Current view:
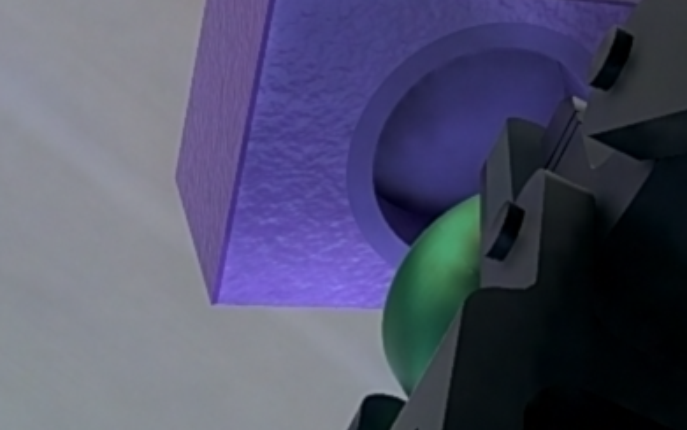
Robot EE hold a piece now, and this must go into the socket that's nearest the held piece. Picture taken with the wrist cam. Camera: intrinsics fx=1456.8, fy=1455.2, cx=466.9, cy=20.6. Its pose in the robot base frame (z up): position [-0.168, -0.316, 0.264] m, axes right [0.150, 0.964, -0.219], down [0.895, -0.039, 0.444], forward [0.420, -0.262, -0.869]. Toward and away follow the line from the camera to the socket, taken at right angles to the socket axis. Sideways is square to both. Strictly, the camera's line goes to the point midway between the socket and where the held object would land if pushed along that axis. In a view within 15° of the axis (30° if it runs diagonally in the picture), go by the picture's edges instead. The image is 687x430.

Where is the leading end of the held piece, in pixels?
(503, 296)
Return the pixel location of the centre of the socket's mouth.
(489, 158)
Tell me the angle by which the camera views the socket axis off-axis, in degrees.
33 degrees
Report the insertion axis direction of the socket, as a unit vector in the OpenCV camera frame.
[-0.31, -0.36, 0.88]
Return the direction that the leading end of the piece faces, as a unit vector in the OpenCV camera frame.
[-0.39, -0.37, 0.84]
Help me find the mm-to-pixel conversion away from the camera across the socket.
5.9
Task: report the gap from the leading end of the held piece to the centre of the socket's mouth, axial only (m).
0.036 m
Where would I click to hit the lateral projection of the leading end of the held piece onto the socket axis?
(583, 289)
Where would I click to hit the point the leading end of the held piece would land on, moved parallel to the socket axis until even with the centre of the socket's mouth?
(420, 162)
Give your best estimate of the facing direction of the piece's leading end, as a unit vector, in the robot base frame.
[-0.04, -0.58, -0.81]
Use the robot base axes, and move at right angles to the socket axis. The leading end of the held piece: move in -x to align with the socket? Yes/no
No
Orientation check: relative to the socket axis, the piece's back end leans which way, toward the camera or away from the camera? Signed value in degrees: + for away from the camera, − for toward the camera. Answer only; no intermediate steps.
4
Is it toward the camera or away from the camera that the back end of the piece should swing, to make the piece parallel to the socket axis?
Toward
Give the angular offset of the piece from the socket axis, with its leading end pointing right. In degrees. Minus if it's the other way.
-4
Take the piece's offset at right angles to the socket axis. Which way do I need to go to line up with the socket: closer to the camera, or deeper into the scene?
Deeper into the scene.
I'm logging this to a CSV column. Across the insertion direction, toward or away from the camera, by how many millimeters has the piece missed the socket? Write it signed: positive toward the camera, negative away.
6
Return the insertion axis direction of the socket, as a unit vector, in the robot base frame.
[0.00, -0.51, -0.86]
